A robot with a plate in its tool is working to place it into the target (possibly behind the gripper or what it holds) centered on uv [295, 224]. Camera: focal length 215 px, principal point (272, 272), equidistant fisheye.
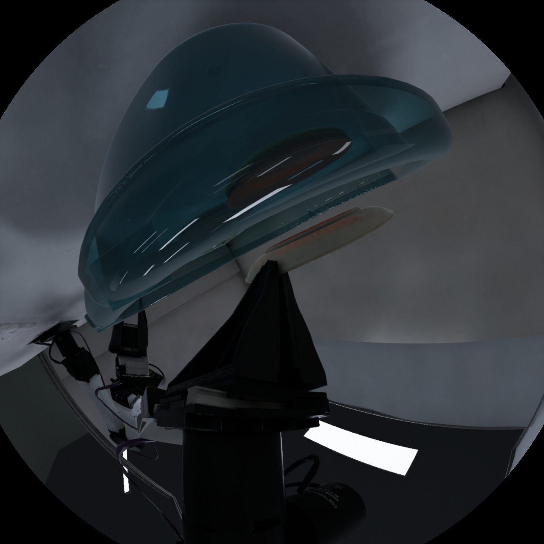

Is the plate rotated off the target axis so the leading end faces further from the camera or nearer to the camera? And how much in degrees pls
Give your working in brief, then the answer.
If it were straight, the plate would be seen about 92° from end-on
It's seen about 91° from end-on
Its tail end leans 92 - 91 = 1° nearer to the camera, so its leading end points further from the camera
Answer: Further, 1°

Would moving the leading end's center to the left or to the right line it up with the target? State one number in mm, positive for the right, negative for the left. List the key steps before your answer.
Leading end at (311, 227), target at (295, 224)
Gap along the axis ≈ 9.7 mm
Pushed straight in, it lands at (306, 218)
Its miss has a component of 13.1 px to the right
Scale that way ≈ 1.05 px/mm
Offset = 13.1 / 1.05 = 12.5 mm
Answer: -12.5

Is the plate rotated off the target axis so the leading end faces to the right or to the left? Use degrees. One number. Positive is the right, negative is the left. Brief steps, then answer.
Leading end at (311, 227)
10 mm back along its center line: (316, 237)
If it were straight, that would be at (316, 237)
The difference has a component of 0.2 px to the left
At about 1.08 px/mm, that's 0.2 / 1.08 = 0.2 mm
Its tail end leans asin(0.2 / 10) = 1° that way, so its leading end points to the right
Answer: 1
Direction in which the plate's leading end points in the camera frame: [-0.44, -0.89, -0.12]
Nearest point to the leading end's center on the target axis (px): (299, 233)
